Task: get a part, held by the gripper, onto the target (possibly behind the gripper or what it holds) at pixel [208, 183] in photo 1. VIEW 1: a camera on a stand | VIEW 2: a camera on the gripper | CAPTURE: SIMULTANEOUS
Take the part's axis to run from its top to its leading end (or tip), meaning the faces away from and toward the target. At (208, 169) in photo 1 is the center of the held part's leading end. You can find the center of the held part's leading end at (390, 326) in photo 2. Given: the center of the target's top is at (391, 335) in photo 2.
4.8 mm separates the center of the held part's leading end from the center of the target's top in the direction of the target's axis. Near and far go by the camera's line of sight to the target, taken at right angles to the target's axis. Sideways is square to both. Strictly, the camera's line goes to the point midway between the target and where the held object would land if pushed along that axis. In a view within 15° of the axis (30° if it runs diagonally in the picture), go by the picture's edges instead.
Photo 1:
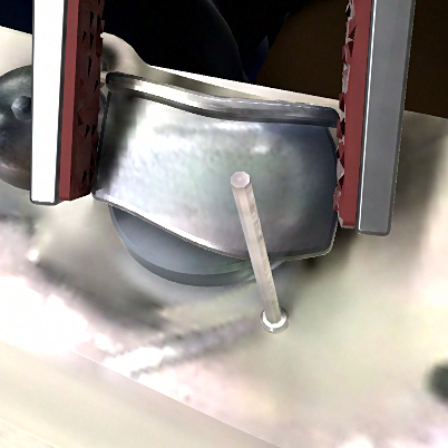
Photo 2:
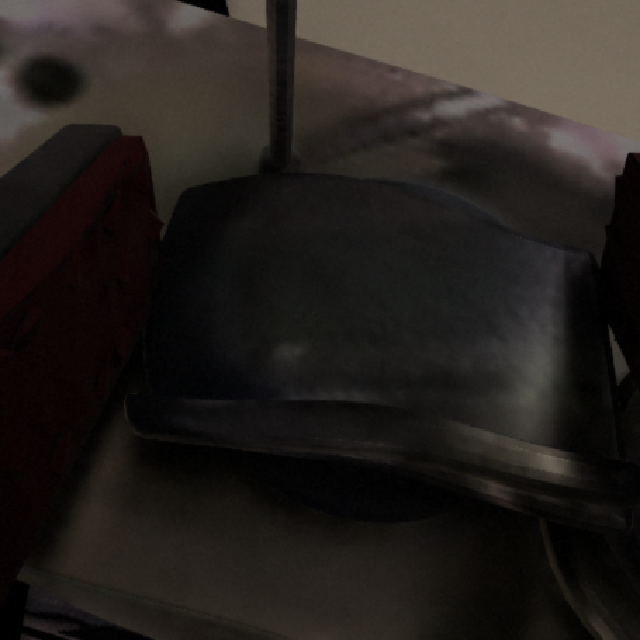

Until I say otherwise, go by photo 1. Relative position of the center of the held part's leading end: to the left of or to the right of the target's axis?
right

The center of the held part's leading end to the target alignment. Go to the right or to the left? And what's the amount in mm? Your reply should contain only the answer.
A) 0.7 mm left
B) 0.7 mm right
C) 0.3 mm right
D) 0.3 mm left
A

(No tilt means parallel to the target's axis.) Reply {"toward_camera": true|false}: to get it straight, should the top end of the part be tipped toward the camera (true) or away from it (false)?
{"toward_camera": false}

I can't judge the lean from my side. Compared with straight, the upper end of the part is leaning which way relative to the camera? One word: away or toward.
toward

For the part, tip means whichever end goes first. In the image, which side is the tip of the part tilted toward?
Left
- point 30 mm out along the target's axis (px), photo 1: (180, 84)
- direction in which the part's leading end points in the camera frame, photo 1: [0.17, 0.48, 0.86]
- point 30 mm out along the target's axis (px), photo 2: (448, 235)
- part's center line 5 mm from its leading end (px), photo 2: (391, 306)
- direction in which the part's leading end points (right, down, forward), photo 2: [-0.03, 0.43, 0.90]
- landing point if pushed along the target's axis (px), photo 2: (384, 337)
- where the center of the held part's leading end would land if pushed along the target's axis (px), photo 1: (211, 183)
